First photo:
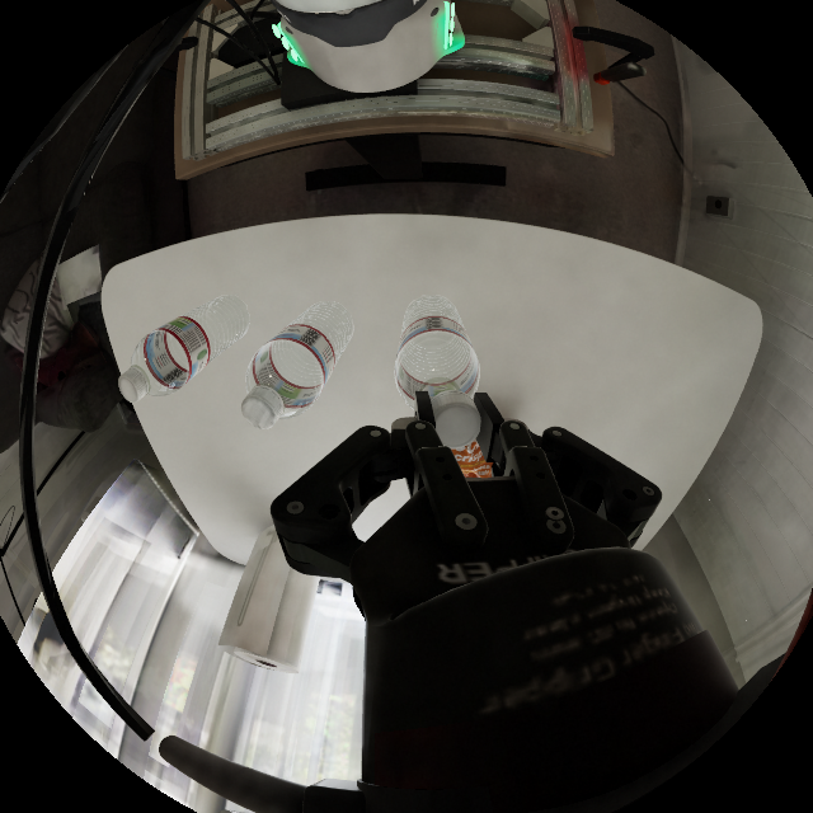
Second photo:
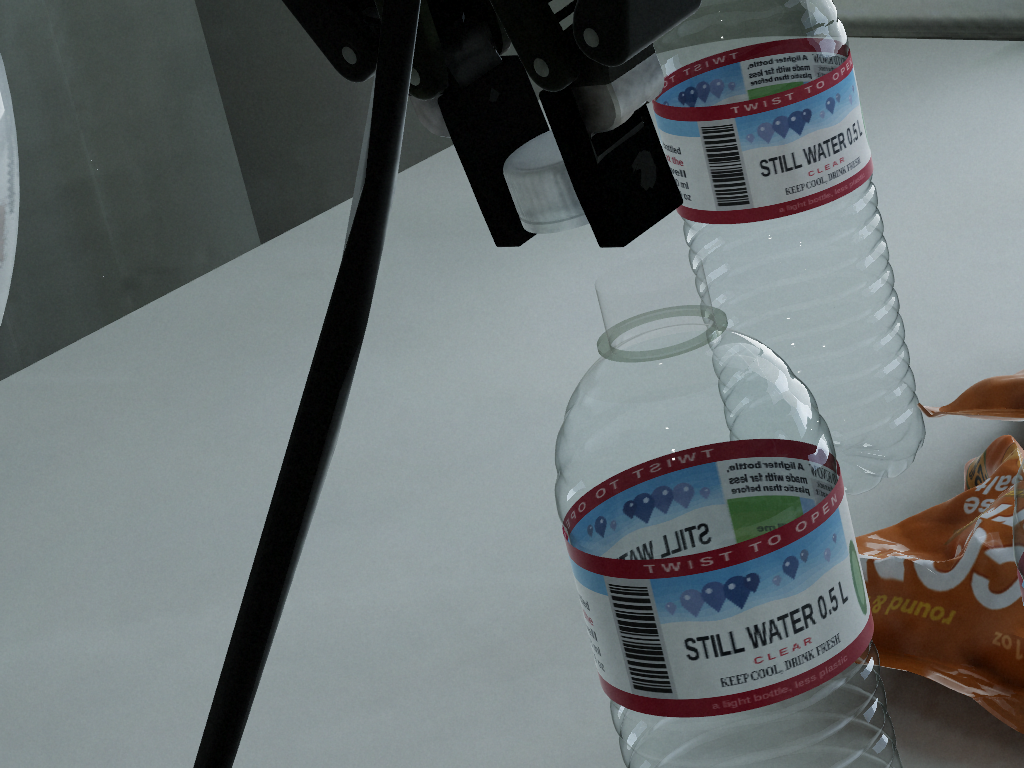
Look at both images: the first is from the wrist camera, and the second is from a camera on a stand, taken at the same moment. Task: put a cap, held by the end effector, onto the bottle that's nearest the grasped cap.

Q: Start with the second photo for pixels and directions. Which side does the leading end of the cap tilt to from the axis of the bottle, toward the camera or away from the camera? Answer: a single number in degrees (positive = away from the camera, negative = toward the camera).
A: 2

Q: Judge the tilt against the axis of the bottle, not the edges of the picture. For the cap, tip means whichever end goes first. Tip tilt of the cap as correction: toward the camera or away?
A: As correction, the tip should be tilted 2° toward the camera.

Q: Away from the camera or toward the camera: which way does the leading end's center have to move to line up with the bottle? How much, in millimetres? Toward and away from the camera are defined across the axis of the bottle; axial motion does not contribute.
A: away, 5 mm

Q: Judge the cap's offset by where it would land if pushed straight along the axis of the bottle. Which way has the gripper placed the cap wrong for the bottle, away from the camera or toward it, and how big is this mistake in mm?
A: Toward the camera, 5 mm.
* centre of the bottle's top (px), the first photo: [439, 398]
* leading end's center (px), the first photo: [451, 413]
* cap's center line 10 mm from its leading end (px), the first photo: [453, 422]
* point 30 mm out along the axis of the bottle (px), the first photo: [441, 425]
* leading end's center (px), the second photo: [582, 203]
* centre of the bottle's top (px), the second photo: [661, 329]
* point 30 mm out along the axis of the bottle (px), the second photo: [632, 204]
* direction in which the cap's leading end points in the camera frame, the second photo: [0.35, 0.87, 0.36]
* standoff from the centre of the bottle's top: 34 mm
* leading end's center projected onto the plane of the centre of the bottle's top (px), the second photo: [616, 347]
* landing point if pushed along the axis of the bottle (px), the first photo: [447, 383]
